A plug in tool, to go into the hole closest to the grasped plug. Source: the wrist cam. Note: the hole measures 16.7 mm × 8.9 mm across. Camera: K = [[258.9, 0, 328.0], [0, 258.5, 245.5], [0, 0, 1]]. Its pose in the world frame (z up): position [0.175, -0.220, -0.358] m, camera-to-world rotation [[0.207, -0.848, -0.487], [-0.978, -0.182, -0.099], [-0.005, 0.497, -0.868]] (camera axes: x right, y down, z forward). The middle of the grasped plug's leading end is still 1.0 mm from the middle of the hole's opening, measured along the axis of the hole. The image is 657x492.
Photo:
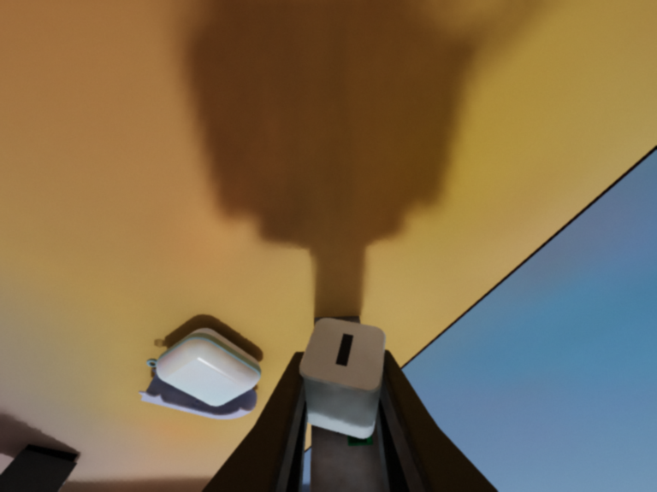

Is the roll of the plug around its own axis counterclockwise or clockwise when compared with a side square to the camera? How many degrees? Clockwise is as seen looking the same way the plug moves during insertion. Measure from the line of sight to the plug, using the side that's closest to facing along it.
Clockwise, 9 degrees
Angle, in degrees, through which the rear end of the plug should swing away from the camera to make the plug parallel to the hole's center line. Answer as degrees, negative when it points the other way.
1
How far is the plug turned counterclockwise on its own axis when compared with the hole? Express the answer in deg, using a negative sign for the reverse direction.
-17
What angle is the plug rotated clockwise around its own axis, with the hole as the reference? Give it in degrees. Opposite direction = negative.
17
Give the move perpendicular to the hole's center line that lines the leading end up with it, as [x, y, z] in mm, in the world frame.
[1.4, -6.5, 0.3]
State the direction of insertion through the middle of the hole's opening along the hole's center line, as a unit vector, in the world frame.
[-0.98, -0.21, 0.00]
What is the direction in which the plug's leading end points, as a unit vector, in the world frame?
[-0.98, -0.21, -0.01]
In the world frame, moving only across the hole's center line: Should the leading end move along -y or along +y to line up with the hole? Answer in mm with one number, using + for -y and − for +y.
6
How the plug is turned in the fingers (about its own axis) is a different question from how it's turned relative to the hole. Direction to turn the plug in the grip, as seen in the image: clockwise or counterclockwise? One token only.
counterclockwise
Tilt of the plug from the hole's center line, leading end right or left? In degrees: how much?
0 degrees
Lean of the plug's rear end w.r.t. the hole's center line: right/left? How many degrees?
0 degrees
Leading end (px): x=342, y=418
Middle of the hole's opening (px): x=357, y=420
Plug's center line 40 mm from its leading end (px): x=345, y=356
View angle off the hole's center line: 27 degrees
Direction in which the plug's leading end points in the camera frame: [0.00, 0.86, 0.51]
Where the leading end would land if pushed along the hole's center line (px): x=342, y=419
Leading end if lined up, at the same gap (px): x=357, y=418
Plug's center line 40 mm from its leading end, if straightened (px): x=344, y=355
